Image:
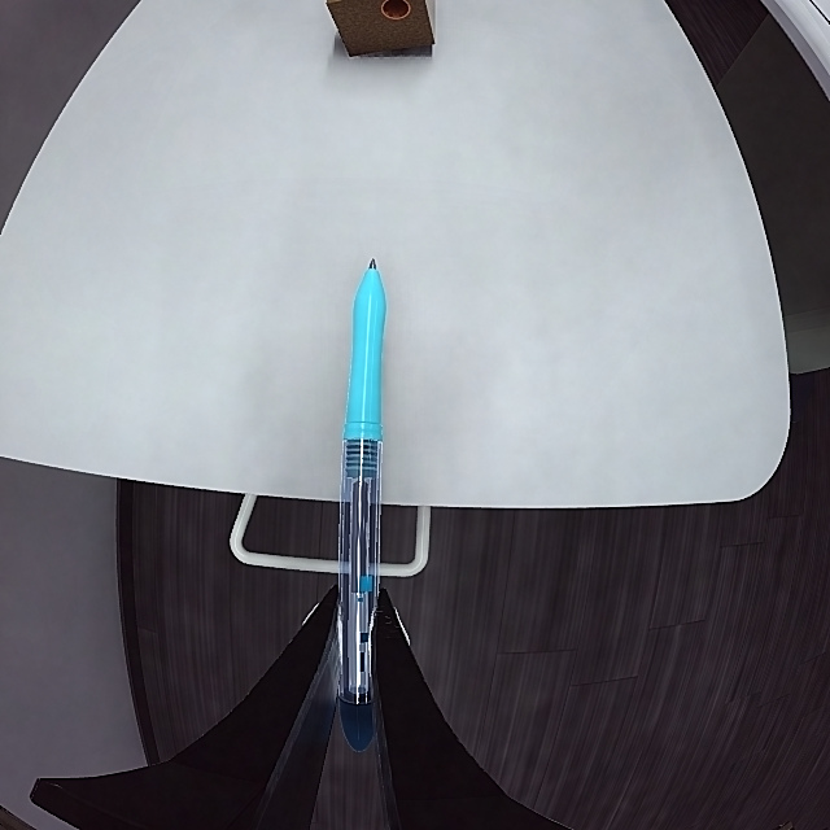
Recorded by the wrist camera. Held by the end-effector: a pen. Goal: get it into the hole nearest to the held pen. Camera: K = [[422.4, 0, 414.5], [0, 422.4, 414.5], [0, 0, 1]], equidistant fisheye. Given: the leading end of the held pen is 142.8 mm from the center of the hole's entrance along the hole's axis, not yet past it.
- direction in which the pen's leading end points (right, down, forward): [0.02, -0.98, 0.21]
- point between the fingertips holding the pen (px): (359, 597)
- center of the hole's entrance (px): (395, 8)
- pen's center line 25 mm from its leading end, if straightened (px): (368, 337)
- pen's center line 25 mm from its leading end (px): (368, 333)
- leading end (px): (373, 258)
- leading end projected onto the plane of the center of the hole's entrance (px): (396, 8)
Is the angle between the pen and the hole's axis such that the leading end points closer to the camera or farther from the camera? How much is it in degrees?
7.6° farther
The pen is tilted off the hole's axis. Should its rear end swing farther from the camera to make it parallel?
yes
